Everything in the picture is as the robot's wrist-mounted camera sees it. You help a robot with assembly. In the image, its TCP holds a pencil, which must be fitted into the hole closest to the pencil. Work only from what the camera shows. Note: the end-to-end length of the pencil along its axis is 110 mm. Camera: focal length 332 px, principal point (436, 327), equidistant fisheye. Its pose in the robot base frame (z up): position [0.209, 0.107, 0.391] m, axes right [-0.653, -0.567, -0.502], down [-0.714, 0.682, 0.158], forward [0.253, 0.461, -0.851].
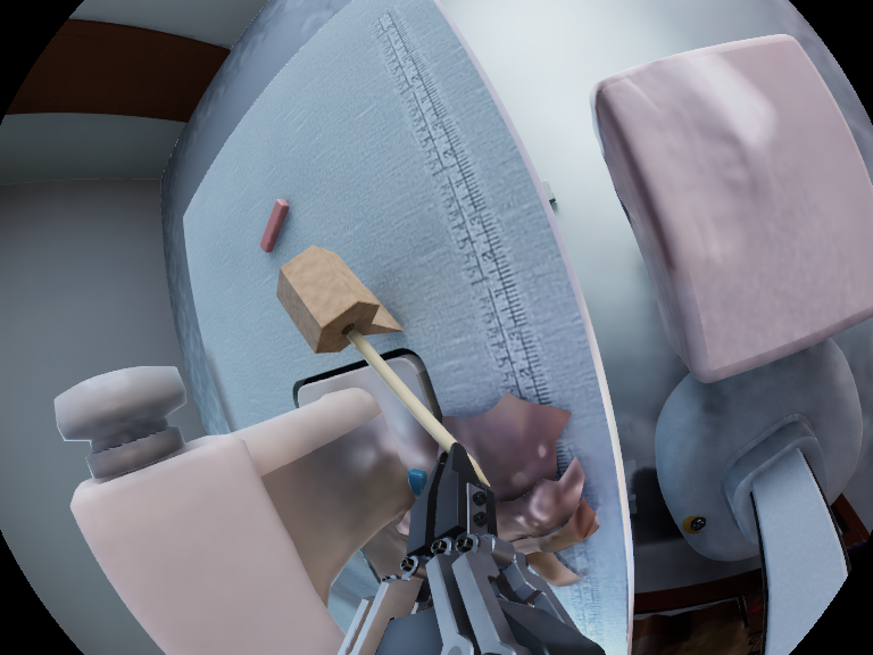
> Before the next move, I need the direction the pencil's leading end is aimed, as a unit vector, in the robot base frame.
[1.00, 0.01, 0.02]
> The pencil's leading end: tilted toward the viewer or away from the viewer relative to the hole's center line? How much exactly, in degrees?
0.5° toward
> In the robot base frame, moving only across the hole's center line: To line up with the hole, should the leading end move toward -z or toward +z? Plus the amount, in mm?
5.3 mm +z
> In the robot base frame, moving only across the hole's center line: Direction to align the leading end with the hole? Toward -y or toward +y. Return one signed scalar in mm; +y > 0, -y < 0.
-4.3
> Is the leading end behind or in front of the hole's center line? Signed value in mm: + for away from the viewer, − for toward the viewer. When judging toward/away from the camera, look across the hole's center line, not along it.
6.8
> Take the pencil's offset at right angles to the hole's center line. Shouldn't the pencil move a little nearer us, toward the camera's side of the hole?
Yes
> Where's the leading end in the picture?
(351, 333)
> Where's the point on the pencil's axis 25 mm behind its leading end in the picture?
(379, 366)
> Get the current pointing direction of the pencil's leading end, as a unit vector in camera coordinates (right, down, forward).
[-0.67, -0.70, 0.24]
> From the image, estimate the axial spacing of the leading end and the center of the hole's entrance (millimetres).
0.5
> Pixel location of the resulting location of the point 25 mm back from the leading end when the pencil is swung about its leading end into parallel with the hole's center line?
(378, 367)
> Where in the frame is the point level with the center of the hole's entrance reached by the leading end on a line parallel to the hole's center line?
(351, 332)
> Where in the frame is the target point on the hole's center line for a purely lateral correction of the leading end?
(348, 329)
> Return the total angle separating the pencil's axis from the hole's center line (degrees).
1.5
